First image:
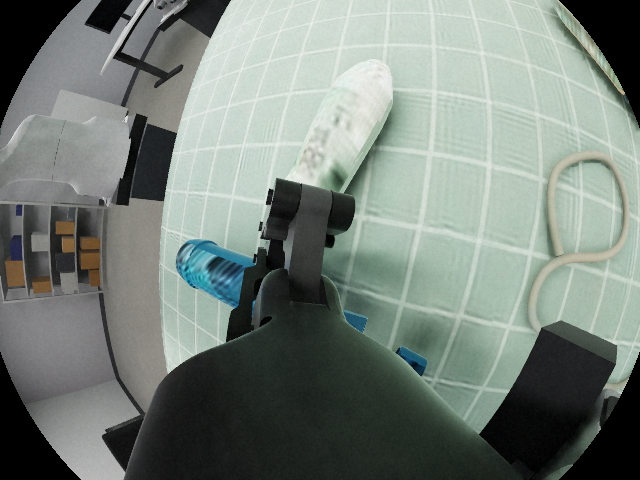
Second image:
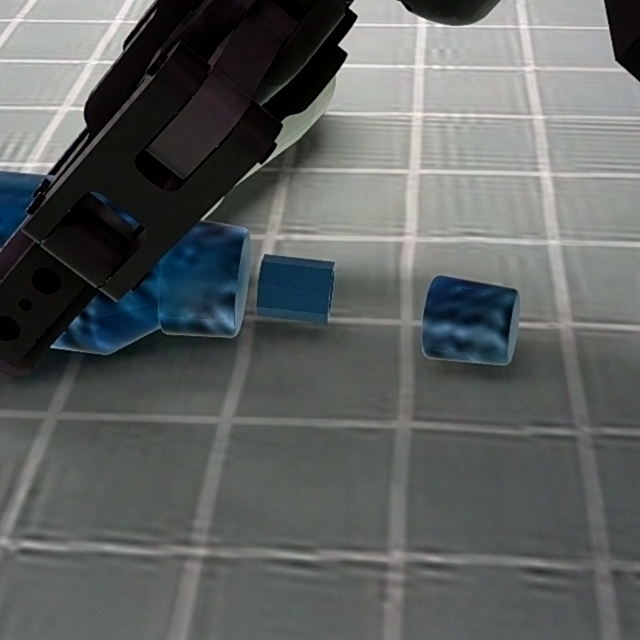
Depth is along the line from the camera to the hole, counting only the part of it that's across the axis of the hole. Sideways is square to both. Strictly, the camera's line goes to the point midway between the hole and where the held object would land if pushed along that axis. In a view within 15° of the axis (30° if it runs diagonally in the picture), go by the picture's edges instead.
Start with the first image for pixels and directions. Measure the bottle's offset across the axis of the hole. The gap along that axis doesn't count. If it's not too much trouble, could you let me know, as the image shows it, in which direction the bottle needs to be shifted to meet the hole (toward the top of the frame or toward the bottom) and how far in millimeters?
Toward the bottom of the frame, 8.6 mm
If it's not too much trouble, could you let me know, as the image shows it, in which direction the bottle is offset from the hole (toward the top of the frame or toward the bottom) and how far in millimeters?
Toward the top of the frame, 8.6 mm
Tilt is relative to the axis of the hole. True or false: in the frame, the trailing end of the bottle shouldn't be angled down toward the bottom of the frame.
True
